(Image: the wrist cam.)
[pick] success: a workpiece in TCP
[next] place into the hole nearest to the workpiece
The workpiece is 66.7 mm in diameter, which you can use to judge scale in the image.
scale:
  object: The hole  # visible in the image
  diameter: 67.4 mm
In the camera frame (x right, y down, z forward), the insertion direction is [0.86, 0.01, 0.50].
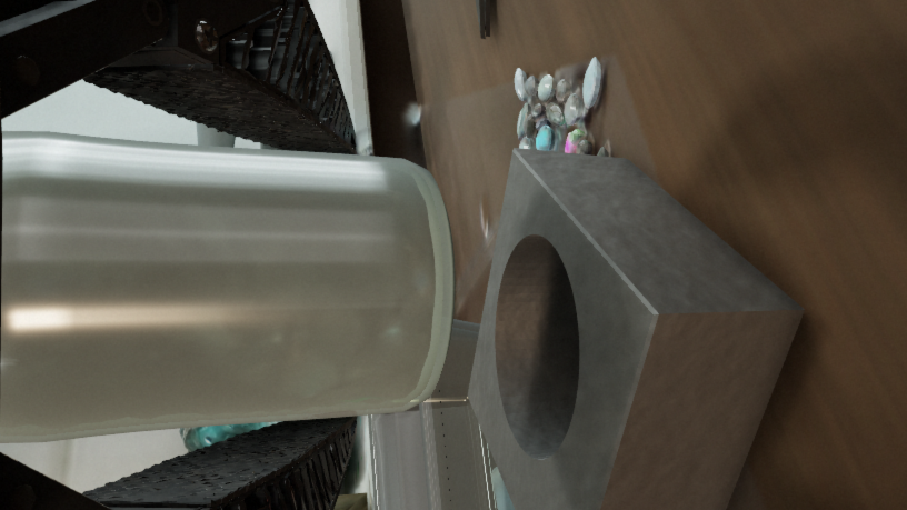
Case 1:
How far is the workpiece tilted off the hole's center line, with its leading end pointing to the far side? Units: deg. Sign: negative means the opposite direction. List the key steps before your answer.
If it were straight, the workpiece would be seen about 76° from end-on
It's seen about 75° from end-on
Its back end leans 76 - 75 = 1° to the near side, so its leading end points to the far side
Final answer: 1

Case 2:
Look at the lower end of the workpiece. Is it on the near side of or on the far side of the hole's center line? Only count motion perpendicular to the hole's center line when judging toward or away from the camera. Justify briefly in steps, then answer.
Leading end at [424, 284], hole at [531, 345]
Gap along the axis ≈ 34.0 mm
Pushed straight in, it lands at [541, 284]
Its miss has a component of 11.1 px to the near side
Scale that way ≈ 1.27 px/mm
Offset = 11.1 / 1.27 = 8.7 mm
Final answer: near side

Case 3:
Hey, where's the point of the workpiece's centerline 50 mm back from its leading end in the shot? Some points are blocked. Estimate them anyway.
[209, 285]

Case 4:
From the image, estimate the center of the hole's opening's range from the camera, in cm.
22.4 cm

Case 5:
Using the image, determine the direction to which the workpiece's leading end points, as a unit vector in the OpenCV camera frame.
[0.85, 0.01, 0.53]
